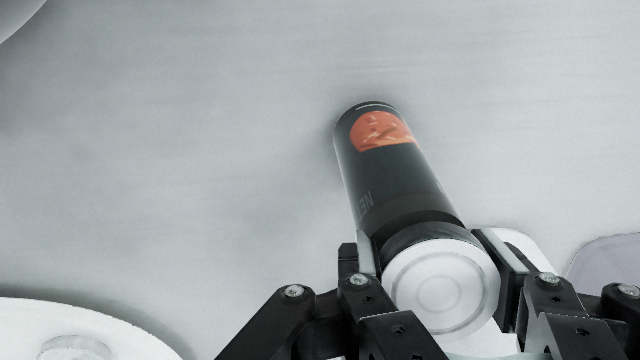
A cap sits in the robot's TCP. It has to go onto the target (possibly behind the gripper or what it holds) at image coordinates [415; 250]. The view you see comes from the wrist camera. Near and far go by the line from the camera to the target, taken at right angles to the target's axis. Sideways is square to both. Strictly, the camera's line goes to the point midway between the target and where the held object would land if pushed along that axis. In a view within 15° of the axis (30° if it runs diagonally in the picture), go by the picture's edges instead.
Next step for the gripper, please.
Tilt the cap's rear end 18.1 degrees away from the viewer, pivoting on its leading end. Move the cap 1.7 mm to the left and 0.6 mm away from the viewer. Then guide it straight on.
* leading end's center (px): (430, 272)
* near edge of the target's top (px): (401, 215)
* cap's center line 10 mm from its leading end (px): (436, 289)
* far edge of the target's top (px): (428, 281)
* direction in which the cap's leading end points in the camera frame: [0.02, -0.34, 0.94]
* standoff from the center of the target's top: 12.1 mm
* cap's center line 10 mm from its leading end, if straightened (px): (439, 295)
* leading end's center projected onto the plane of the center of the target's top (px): (419, 248)
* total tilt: 18.1 degrees
